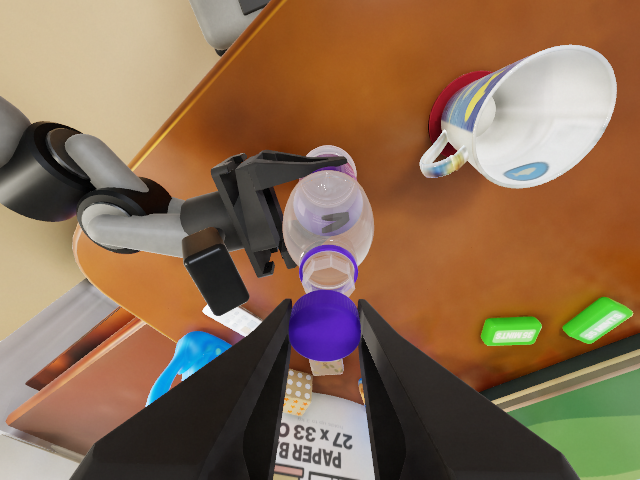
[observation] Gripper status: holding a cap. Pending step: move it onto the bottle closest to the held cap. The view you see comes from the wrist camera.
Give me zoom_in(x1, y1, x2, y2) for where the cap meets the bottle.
zoom_in(290, 250, 410, 370)
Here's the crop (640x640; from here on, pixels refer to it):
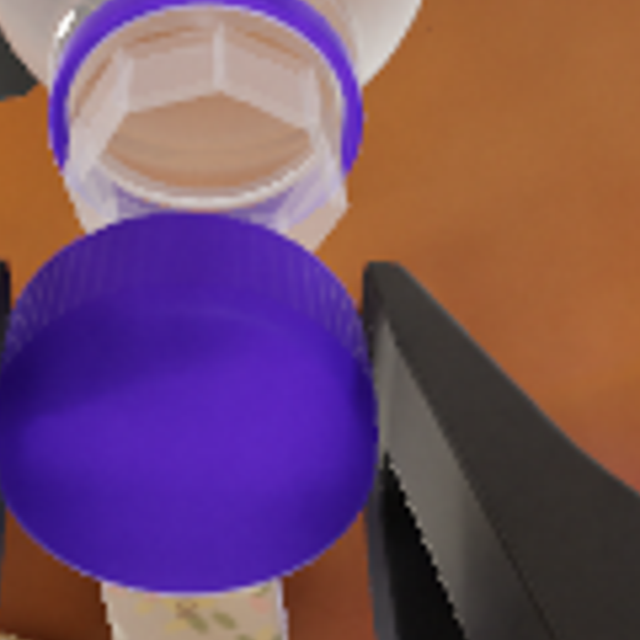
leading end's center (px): x=184, y=358
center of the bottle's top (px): x=206, y=195
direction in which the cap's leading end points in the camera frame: [0.02, -0.42, 0.91]
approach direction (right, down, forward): [0.03, -0.48, 0.88]
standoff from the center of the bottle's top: 11.1 mm
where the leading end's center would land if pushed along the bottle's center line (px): x=186, y=266
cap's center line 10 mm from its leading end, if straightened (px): x=183, y=457
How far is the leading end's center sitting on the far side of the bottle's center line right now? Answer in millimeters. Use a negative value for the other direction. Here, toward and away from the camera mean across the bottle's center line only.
8.0
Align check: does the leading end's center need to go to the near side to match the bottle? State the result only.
yes
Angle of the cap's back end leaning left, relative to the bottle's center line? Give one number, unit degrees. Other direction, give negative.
0
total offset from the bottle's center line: 8.2 mm
